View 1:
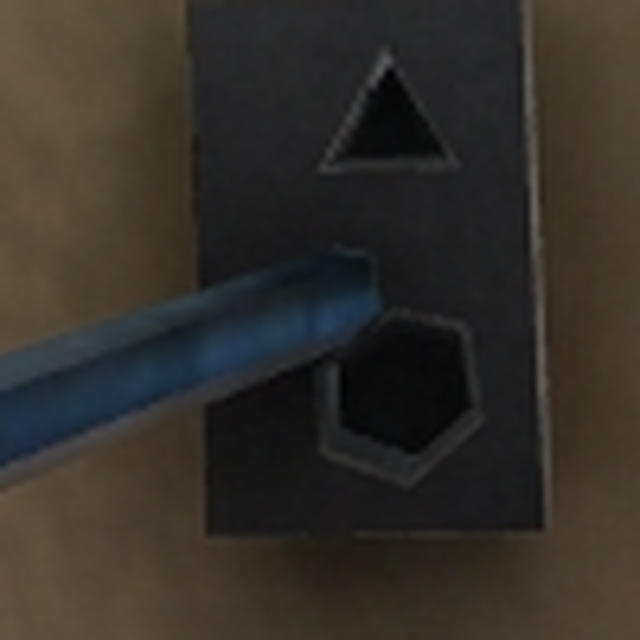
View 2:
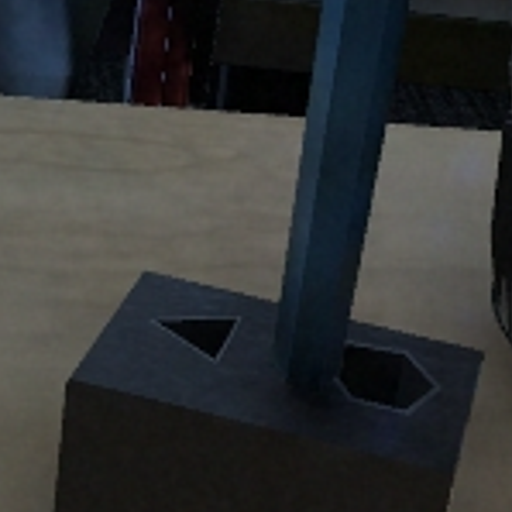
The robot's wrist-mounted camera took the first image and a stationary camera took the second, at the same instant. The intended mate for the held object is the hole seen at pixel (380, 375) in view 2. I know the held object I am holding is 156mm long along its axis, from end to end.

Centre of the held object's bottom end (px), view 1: [341, 295]
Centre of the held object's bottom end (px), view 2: [304, 368]
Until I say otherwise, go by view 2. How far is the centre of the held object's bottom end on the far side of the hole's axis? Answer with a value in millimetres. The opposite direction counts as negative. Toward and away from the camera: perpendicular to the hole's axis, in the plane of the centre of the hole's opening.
-3.0
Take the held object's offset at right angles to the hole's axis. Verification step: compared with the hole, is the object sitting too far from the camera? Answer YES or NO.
NO
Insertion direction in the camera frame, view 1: [0.14, 0.08, 0.99]
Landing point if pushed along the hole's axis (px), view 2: [303, 377]
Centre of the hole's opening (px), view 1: [399, 397]
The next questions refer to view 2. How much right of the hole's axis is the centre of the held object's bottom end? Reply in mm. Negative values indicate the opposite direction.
-7.8
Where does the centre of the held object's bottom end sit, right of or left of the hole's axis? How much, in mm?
7.8 mm left
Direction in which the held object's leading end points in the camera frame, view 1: [0.37, 0.04, 0.93]
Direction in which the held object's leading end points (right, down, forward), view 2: [-0.13, 0.78, 0.61]
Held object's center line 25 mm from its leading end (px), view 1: [229, 337]
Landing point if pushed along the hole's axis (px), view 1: [341, 294]
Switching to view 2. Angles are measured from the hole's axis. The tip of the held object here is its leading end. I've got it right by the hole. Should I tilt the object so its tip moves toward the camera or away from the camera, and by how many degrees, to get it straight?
Tip toward the camera, 13°
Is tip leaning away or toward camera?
away
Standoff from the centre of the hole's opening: 1.0 mm
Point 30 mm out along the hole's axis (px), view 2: [431, 110]
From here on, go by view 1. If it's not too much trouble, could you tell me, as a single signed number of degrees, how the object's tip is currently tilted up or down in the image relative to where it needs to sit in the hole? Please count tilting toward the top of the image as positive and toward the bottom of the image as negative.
+2°
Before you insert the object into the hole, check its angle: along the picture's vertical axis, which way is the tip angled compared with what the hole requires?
Up
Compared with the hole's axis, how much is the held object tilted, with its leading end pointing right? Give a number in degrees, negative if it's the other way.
+13
